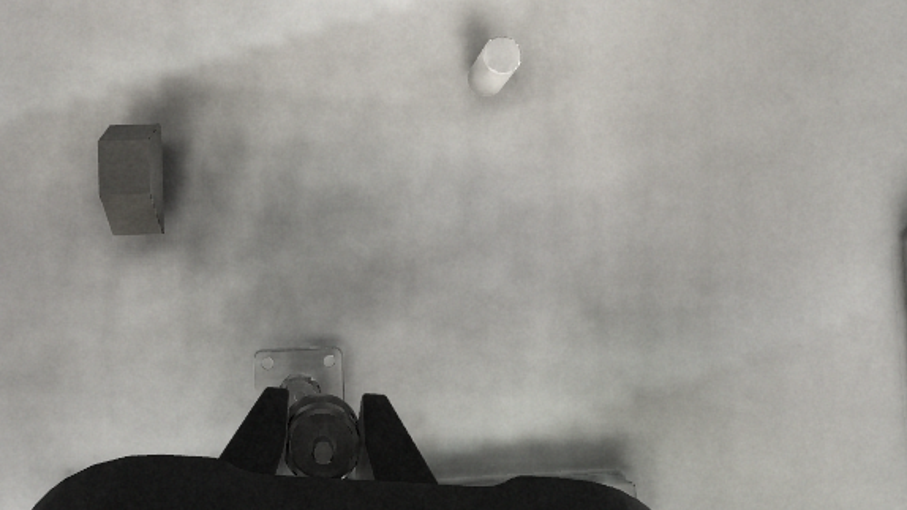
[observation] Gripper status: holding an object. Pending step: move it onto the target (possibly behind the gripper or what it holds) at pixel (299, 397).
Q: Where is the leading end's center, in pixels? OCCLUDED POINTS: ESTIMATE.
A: (320, 432)

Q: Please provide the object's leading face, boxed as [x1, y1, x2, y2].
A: [280, 393, 359, 472]

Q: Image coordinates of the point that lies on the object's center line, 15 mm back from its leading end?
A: (322, 446)

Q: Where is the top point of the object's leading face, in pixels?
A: (320, 392)

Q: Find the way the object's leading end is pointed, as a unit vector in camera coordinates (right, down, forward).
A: [-0.10, 0.00, 0.99]

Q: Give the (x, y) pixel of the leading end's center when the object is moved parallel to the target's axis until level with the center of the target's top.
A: (319, 430)

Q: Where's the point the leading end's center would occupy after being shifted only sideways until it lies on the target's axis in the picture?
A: (299, 398)

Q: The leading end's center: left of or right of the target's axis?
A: Right

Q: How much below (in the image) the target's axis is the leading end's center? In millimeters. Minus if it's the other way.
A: 6.2

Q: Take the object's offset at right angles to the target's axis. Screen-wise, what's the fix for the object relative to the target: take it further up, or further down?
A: Take it further up on the screen.

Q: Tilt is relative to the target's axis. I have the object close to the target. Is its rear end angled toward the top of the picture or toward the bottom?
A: Bottom

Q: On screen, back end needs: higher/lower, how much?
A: Higher, 3.6°
